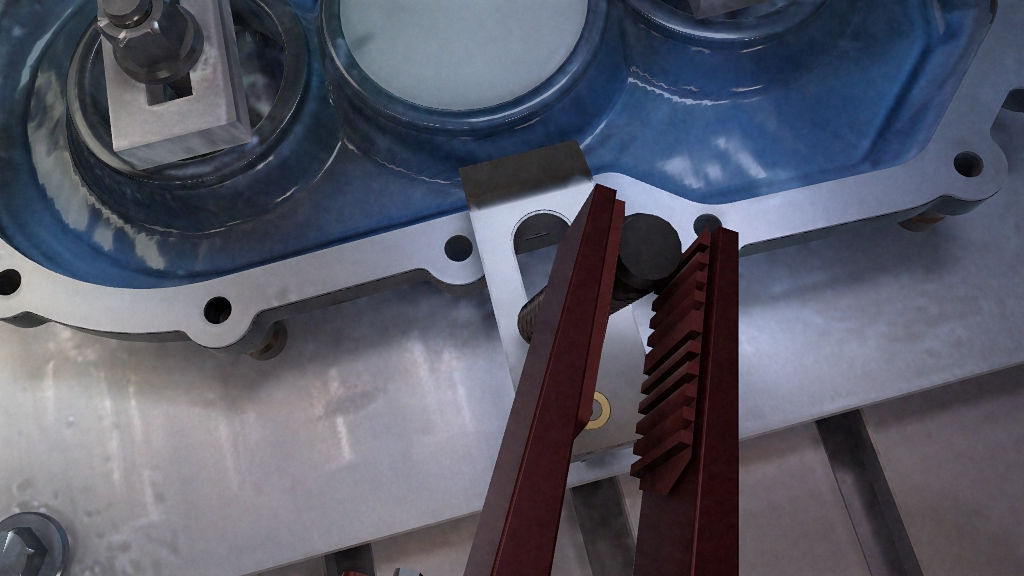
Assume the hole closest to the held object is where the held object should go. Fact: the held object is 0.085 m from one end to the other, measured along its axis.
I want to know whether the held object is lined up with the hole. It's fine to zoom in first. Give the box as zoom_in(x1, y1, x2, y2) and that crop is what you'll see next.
zoom_in(310, 70, 720, 480)
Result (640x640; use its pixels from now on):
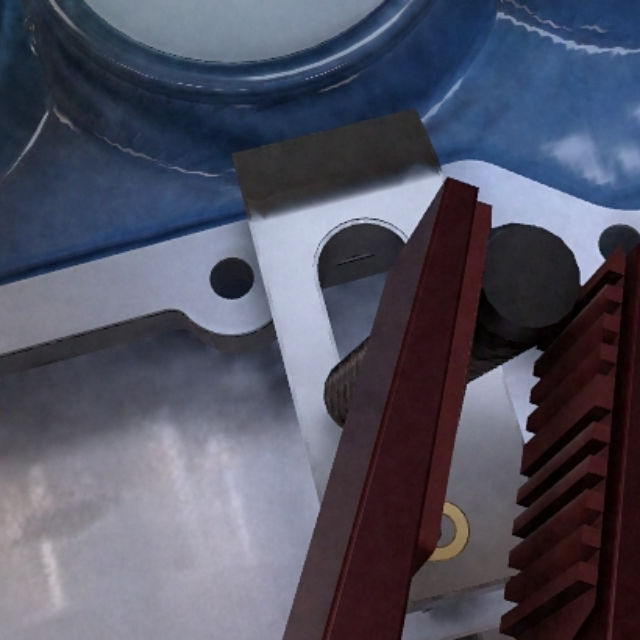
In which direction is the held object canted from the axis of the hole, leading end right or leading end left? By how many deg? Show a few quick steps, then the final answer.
Leading end at [363, 395]
50 mm back along its center line: [443, 338]
If it were straight, that would be at [358, 311]
The difference has a component of 84.8 px right
At about 6.92 px/mm, that's 84.8 / 6.92 = 12.3 mm
Its upper end leans asin(12.3 / 50) = 14° that way, so its leading end points left
So: 14° left
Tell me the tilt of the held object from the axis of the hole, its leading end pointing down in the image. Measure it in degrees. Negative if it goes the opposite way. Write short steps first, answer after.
Leading end at [363, 395]
50 mm back along its center line: [443, 338]
If it were straight, that would be at [358, 311]
The difference has a component of 24.1 px down in the image
At about 6.6 px/mm, that's 24.1 / 6.6 = 3.7 mm
Its upper end leans asin(3.7 / 50) = 4° that way, so its leading end points up in the image
So: -4
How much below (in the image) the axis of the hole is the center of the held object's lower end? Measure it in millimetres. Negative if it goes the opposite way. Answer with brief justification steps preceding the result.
Leading end at [363, 395], hole at [385, 340]
Gap along the axis ≈ 7.6 mm
Pushed straight in, it lands at [363, 404]
Its miss has a component of 64.3 px down in the image
Scale that way ≈ 5.07 px/mm
Offset = 64.3 / 5.07 = 12.7 mm
So: 12.7
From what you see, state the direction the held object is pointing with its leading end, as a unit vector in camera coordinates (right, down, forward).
[-0.20, 0.21, 0.96]
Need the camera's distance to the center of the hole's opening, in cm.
23.9 cm
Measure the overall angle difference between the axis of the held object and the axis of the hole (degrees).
15
